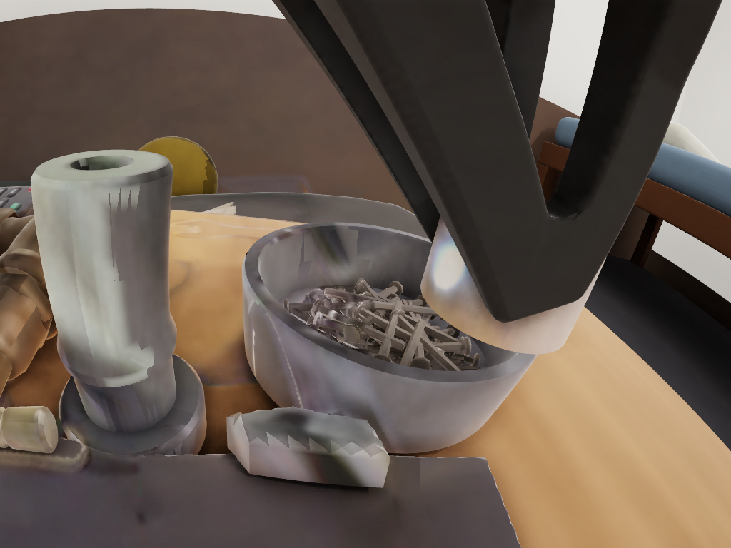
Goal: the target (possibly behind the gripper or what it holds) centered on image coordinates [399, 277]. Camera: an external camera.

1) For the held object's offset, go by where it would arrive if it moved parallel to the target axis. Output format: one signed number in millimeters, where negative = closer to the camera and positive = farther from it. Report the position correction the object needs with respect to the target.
21.0
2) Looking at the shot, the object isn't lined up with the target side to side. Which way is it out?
Right
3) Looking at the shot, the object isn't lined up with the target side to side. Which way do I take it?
Left
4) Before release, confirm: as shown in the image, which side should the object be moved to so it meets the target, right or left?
Left
